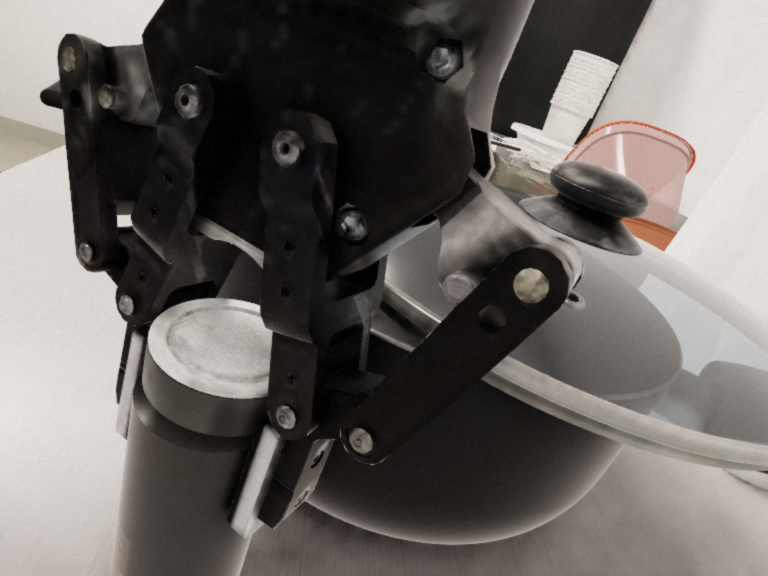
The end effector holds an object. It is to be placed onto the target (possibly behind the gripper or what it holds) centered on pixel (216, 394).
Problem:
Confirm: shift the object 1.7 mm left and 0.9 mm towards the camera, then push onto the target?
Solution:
Yes. It's already straight, so go ahead.
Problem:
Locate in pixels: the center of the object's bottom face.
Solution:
x=226, y=379
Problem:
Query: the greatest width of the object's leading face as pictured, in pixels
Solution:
159
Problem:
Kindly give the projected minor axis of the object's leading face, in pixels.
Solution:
101
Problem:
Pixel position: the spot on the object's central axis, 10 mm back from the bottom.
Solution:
x=233, y=349
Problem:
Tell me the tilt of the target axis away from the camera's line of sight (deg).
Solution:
48
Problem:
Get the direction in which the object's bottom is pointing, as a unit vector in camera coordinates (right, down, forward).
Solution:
[-0.32, 0.84, 0.43]
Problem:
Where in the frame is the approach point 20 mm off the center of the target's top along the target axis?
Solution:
x=229, y=335
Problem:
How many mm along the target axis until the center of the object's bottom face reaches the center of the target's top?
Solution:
5.2 mm
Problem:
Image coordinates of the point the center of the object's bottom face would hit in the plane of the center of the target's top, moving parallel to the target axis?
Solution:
x=223, y=393
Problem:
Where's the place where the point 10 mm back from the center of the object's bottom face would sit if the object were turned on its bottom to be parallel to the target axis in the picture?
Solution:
x=233, y=349
